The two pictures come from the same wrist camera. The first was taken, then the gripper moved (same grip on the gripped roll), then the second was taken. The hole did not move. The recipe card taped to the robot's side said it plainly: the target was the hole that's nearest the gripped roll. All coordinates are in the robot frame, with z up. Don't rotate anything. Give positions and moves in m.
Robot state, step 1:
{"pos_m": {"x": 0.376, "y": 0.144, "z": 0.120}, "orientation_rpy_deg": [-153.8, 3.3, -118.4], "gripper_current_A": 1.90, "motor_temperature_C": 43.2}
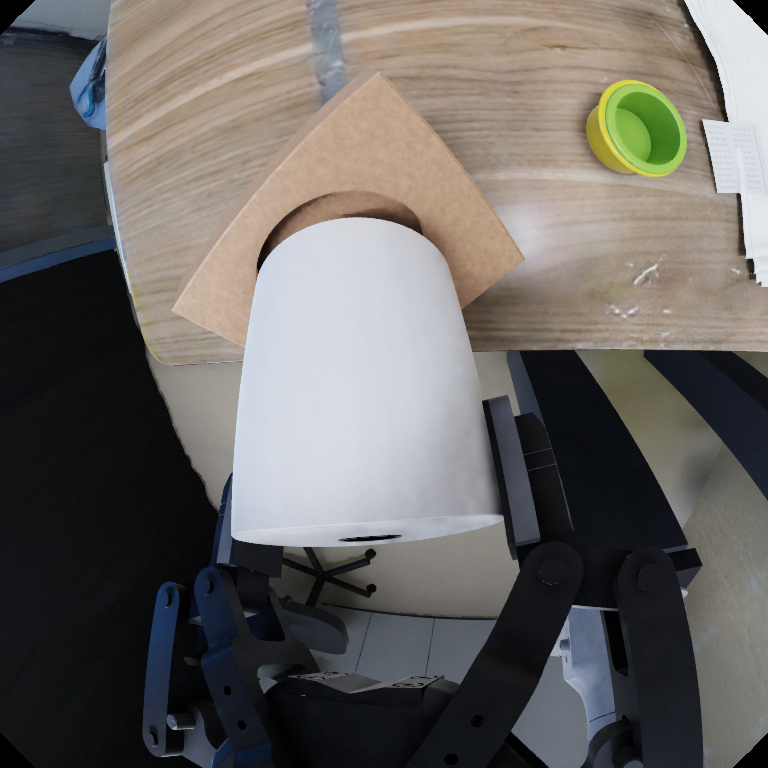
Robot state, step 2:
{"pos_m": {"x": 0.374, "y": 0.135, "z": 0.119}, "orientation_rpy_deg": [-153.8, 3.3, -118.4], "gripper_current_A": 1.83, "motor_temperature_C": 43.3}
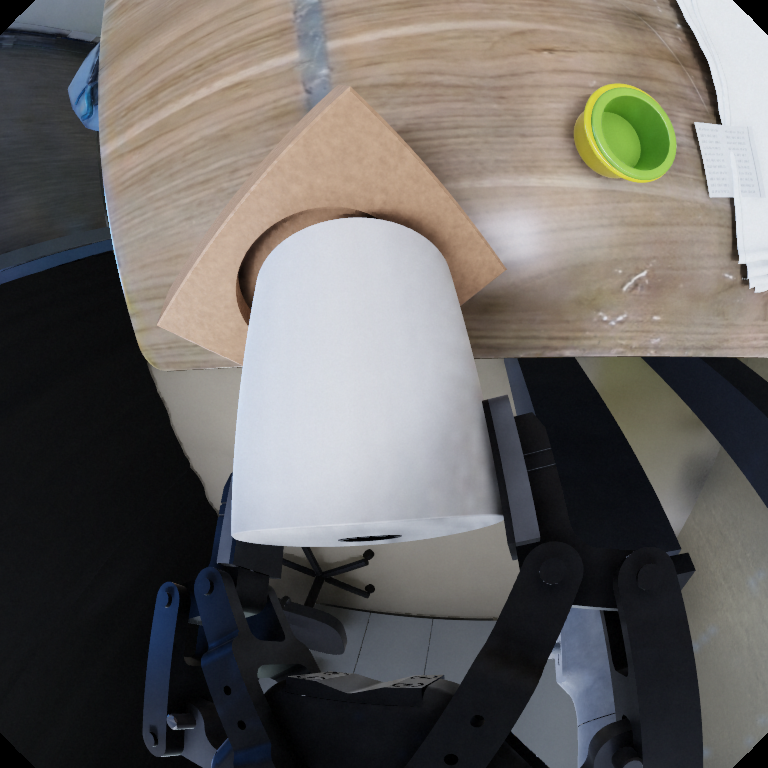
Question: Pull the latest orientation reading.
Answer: [-153.8, 3.3, -118.4]
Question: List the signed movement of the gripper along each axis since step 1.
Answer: {"x": -0.002, "y": -0.009, "z": -0.001}
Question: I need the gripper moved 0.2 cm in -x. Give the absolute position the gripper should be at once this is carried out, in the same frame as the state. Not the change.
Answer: {"x": 0.372, "y": 0.135, "z": 0.119}
